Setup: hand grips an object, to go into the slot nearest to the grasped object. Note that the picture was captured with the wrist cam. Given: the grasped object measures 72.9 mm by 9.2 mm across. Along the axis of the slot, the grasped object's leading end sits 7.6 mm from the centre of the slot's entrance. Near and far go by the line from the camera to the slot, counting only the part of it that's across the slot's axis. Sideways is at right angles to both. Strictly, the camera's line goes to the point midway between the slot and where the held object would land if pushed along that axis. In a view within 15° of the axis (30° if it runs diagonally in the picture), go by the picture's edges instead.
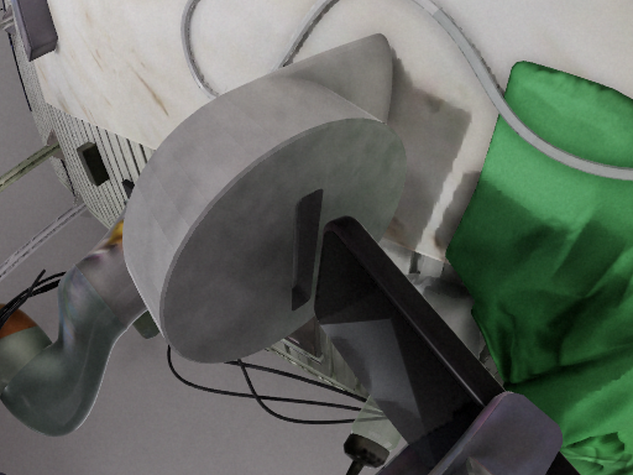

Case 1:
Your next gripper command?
Swing the object's back end 9° up in the image and 4° away from the camera, pivoting on its leading end. Shift the object 3.9 mm down in the image and 2.4 mm towards the camera. Then push it straight in.
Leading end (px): (324, 268)
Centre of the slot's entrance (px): (304, 261)
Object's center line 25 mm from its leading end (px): (359, 315)
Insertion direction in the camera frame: [-0.71, -0.58, 0.40]
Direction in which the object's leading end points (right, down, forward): [-0.58, -0.65, 0.49]
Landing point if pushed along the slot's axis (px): (312, 256)
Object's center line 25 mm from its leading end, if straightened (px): (368, 309)
